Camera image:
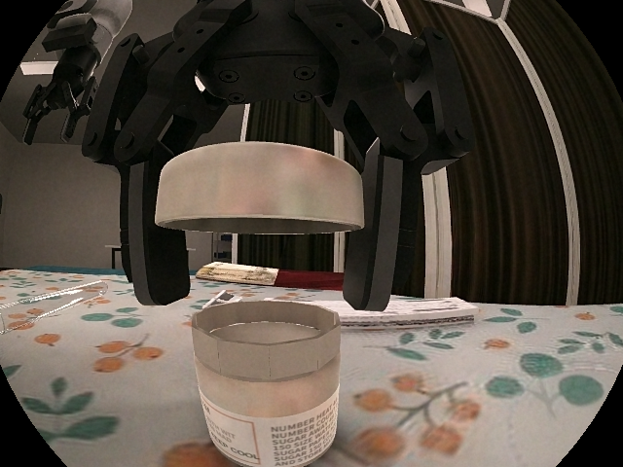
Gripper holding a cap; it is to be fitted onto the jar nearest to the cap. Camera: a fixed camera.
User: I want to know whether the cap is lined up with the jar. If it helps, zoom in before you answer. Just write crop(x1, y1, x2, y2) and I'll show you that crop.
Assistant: crop(70, 107, 430, 467)
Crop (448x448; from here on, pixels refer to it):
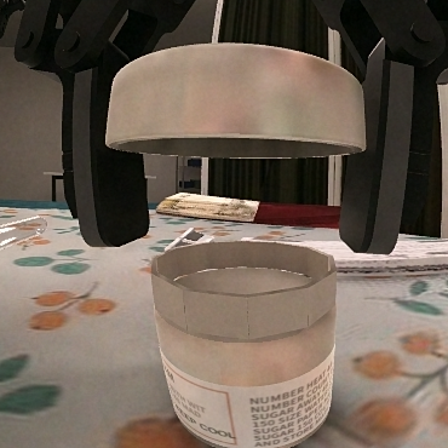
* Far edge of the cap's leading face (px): x=236, y=158
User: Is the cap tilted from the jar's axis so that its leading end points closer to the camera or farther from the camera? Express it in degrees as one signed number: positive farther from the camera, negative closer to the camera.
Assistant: 0.6
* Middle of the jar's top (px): x=243, y=260
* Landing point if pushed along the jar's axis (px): x=236, y=274
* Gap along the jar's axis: 27.2 mm
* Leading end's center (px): x=235, y=151
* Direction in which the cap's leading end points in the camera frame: [0.00, 1.00, -0.06]
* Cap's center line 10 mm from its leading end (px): x=236, y=106
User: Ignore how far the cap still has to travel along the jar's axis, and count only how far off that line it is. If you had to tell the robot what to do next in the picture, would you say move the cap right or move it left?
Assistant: I'd say move it right.
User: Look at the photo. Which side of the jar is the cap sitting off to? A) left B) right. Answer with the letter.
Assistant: A
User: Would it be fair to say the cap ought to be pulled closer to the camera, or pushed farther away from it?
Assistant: pushed
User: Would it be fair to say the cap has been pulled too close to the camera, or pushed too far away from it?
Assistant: pulled
